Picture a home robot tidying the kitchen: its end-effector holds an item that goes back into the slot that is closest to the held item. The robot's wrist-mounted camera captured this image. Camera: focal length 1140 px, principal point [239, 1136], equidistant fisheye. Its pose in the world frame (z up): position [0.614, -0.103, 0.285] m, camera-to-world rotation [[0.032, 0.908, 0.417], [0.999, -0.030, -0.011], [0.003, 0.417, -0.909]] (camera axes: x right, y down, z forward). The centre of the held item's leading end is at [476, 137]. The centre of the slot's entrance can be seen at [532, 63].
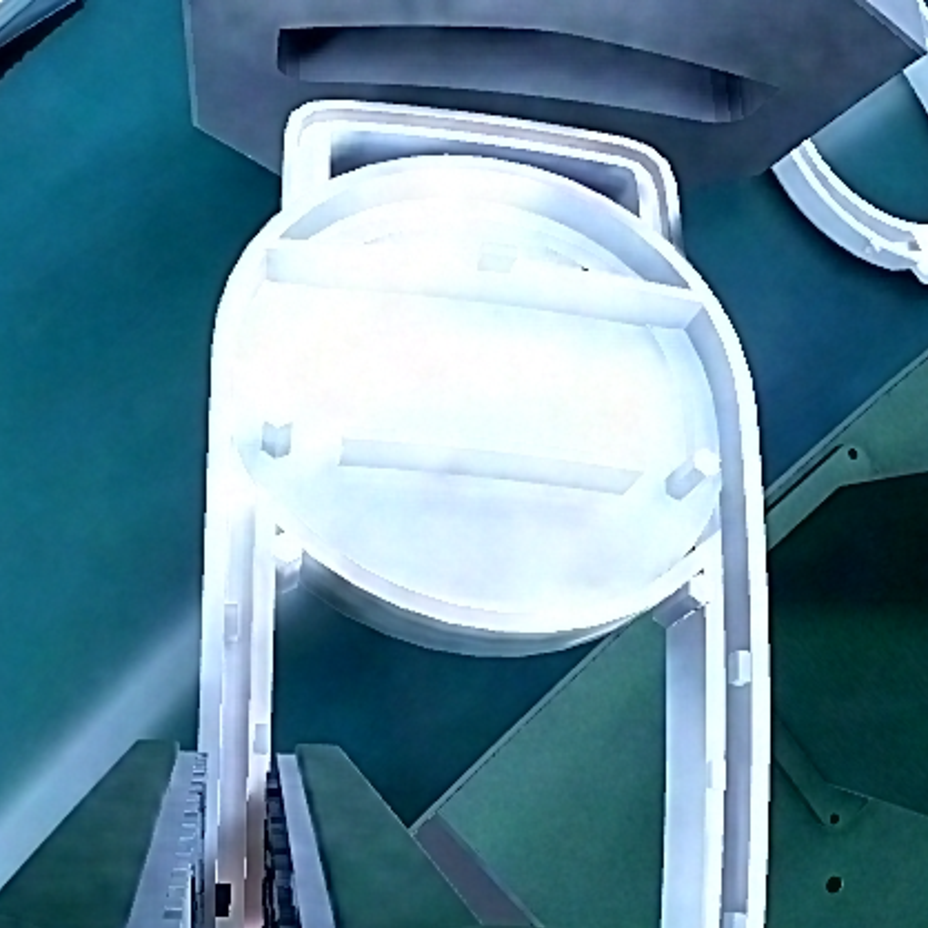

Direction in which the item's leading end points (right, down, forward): [0.03, -0.98, -0.19]
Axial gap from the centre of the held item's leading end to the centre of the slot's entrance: 12 mm
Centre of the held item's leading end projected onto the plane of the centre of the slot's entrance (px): [470, 65]
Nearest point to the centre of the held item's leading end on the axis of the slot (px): [539, 135]

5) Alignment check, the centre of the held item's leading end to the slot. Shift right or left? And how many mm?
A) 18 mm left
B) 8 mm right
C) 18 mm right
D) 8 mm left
B

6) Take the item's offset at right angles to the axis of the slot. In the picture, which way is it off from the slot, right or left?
left

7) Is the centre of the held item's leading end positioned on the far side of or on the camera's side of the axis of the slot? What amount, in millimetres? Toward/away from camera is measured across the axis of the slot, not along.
0 mm

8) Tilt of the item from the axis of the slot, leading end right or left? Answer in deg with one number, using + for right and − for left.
0

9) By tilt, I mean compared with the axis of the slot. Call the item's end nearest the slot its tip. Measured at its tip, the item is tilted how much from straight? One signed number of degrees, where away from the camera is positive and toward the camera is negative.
+14°

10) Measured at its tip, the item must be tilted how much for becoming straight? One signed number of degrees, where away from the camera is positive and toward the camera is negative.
-14°

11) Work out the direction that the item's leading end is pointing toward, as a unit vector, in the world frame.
[-0.97, 0.06, -0.24]

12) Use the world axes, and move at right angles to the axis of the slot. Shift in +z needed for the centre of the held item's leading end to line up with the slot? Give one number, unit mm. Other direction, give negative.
2

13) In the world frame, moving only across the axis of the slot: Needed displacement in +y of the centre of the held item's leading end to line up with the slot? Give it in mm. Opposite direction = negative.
8

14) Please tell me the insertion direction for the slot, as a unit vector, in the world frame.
[-1.00, 0.00, 0.00]
